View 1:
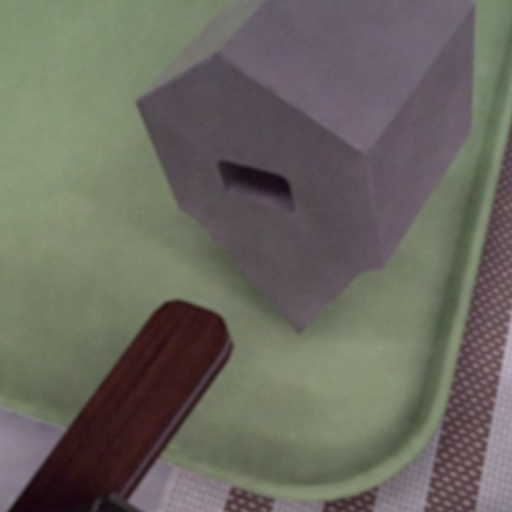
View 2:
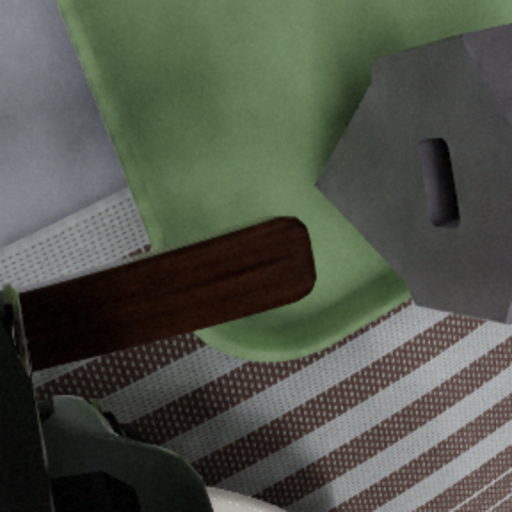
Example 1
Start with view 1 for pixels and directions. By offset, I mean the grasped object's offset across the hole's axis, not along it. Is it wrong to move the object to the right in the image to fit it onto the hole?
Yes
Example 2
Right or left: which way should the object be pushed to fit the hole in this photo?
It should be pushed to the left.
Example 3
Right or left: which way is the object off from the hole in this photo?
It's off to the right.
